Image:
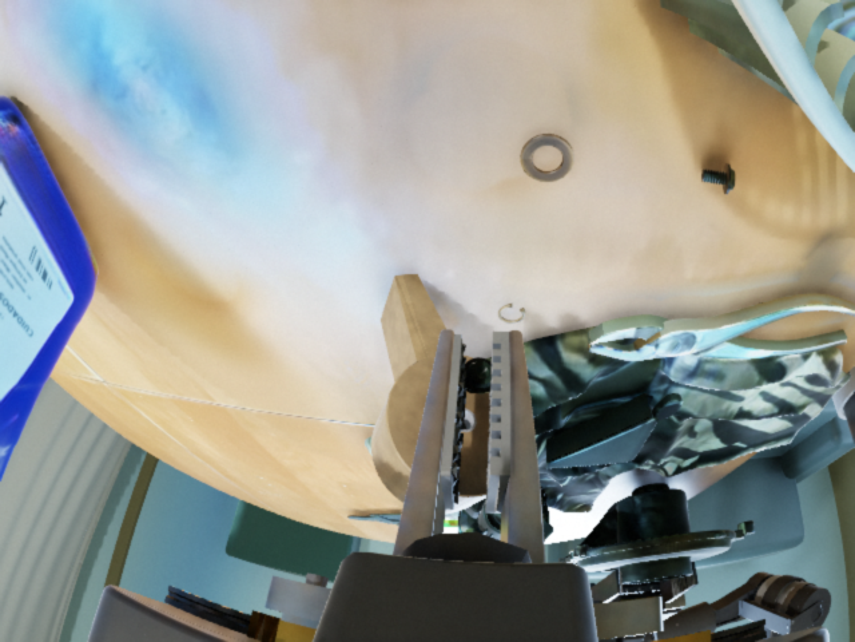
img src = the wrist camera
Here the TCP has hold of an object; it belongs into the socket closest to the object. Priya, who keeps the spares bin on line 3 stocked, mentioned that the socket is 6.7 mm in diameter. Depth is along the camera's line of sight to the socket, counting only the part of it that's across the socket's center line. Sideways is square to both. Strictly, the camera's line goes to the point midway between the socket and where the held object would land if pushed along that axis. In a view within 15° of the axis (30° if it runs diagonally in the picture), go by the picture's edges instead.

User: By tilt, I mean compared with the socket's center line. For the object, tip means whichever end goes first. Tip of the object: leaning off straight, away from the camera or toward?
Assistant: Away
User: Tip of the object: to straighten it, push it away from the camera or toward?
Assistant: Toward
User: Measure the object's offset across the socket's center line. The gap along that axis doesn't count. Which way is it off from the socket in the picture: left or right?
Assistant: Left
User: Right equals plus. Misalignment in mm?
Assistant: -4.7 mm
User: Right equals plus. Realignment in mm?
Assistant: 4.7 mm
